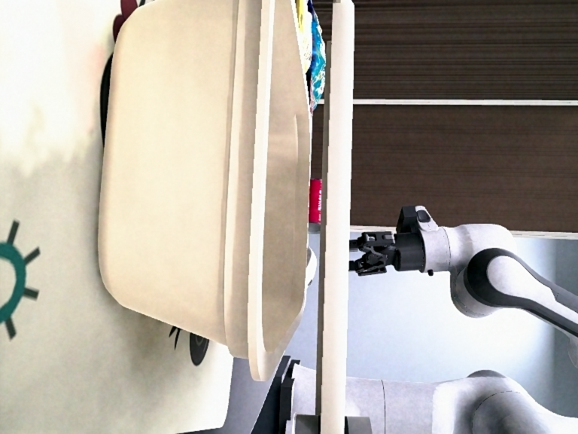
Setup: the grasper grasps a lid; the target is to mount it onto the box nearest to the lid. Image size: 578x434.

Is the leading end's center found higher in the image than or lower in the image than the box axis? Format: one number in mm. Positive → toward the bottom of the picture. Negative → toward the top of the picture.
+19
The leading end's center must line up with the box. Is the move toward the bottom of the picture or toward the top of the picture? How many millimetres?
19 mm up
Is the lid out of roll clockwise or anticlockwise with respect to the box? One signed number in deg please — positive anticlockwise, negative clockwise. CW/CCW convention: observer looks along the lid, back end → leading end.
+2
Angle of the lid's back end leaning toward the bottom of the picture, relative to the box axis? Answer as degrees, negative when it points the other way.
0
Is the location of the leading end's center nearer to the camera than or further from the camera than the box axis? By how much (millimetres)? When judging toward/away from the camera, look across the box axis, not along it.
Unclear from this view: somewhere between 9 mm nearer and 9 mm further. I'd look again from closer, or from another side.
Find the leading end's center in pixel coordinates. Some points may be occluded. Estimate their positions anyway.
x=326, y=237
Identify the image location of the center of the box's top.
x=297, y=191
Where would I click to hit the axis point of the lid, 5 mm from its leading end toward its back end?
x=338, y=237
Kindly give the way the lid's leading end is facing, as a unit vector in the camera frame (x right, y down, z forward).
[-0.99, -0.03, 0.10]
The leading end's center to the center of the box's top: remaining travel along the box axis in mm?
13 mm
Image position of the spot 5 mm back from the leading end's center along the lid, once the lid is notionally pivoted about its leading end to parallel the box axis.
x=338, y=237
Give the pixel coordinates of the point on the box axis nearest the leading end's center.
x=327, y=191
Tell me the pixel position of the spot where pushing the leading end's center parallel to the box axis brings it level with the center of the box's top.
x=295, y=236
